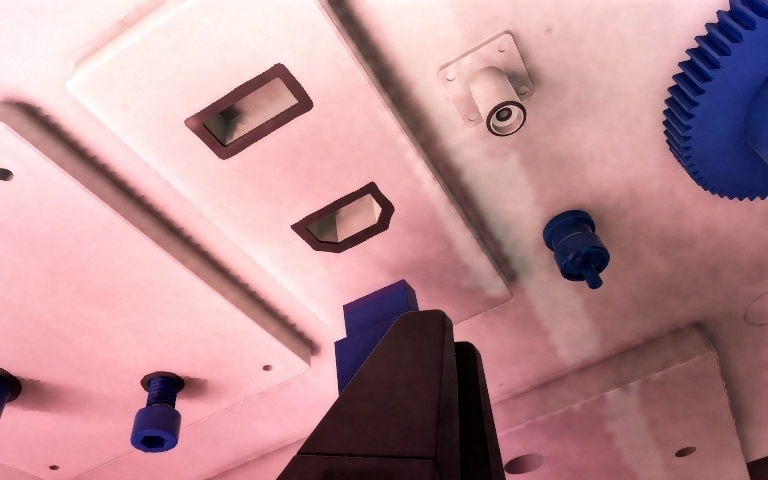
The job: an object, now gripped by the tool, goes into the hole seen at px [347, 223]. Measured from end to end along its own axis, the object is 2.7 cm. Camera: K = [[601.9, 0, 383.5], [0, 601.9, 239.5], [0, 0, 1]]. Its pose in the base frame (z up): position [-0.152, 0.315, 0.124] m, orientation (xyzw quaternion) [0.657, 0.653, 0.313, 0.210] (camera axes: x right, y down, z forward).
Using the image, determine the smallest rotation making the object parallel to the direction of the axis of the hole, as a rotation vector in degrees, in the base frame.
[0, -5, 0]
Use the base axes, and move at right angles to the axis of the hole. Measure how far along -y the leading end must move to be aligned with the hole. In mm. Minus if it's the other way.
6.7
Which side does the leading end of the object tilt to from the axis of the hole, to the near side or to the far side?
Near side
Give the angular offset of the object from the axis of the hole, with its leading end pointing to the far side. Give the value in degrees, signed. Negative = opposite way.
-5
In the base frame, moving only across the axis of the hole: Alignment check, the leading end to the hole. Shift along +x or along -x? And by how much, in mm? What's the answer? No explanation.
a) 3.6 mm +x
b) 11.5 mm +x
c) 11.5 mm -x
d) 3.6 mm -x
c
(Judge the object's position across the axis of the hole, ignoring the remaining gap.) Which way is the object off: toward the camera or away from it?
Away from the camera, 12.3 mm.
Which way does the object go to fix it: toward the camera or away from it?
Toward the camera, 12.3 mm.
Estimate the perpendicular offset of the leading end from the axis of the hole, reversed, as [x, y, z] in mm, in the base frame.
[-11.5, -6.7, 0.0]
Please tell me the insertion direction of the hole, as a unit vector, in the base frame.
[0.00, 0.00, -1.00]
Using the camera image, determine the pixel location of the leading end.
(380, 300)
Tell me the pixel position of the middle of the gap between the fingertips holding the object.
(434, 327)
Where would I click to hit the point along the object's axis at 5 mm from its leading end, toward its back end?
(383, 317)
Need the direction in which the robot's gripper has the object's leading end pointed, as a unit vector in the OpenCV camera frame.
[-0.13, -0.75, 0.65]
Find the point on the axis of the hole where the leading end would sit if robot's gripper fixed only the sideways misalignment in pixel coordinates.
(353, 268)
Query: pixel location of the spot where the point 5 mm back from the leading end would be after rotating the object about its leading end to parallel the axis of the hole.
(383, 316)
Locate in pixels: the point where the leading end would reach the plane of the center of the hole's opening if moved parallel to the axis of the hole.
(372, 254)
